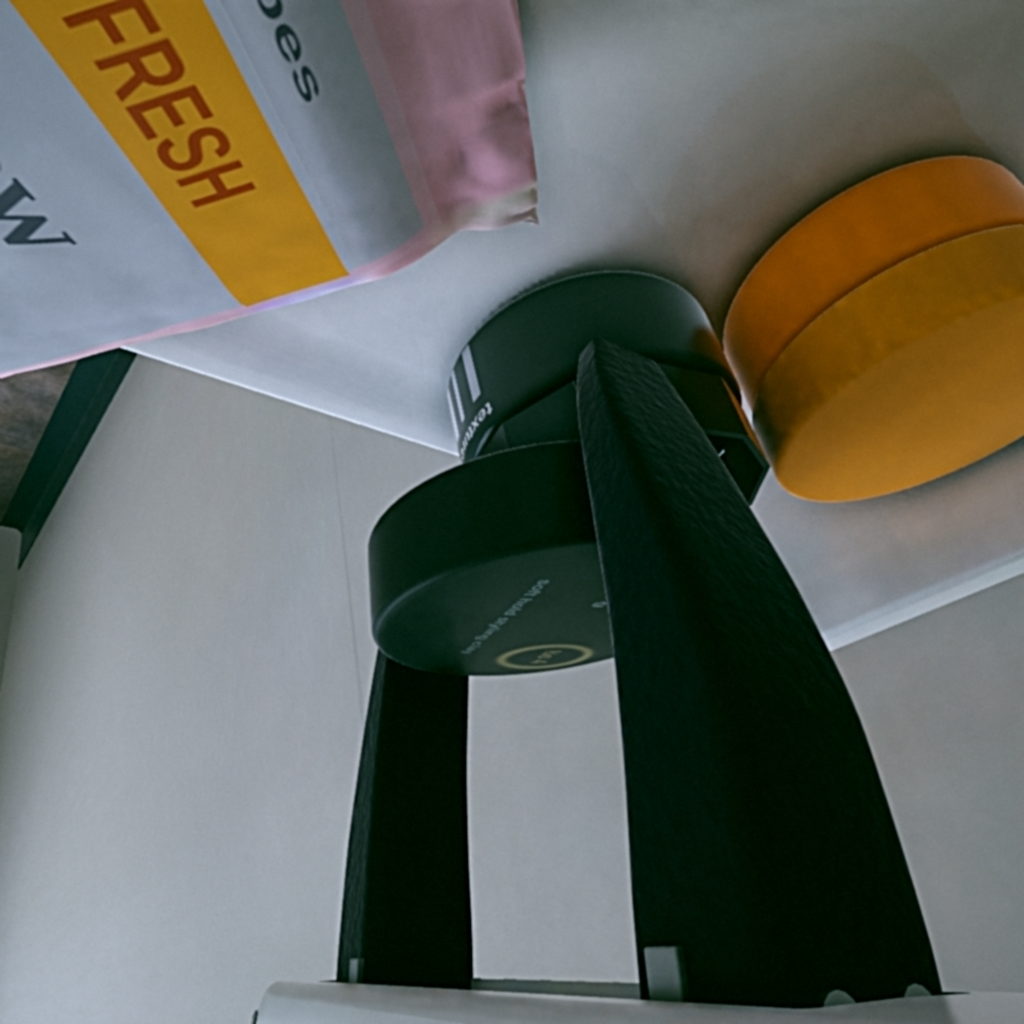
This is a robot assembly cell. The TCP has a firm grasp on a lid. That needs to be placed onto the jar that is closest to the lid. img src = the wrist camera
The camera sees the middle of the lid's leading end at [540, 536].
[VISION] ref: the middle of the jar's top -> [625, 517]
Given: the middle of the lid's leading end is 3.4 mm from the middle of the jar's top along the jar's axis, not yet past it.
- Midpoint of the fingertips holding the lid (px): [516, 477]
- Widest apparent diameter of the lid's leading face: 347 px
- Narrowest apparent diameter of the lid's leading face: 156 px
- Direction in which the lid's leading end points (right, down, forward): [-0.14, -0.87, 0.48]
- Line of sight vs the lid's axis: 64°
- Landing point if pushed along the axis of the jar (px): [536, 522]
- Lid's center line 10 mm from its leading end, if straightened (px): [551, 578]
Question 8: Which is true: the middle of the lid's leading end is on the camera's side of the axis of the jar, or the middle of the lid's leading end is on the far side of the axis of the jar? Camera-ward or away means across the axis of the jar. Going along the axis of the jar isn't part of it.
Camera's side
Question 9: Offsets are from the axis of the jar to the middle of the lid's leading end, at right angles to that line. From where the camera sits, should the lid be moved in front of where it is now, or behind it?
behind
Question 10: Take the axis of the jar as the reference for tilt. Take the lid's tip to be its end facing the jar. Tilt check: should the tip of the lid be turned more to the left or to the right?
left
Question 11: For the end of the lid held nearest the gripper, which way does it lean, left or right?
left
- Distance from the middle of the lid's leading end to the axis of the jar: 21.4 mm
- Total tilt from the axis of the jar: 4°
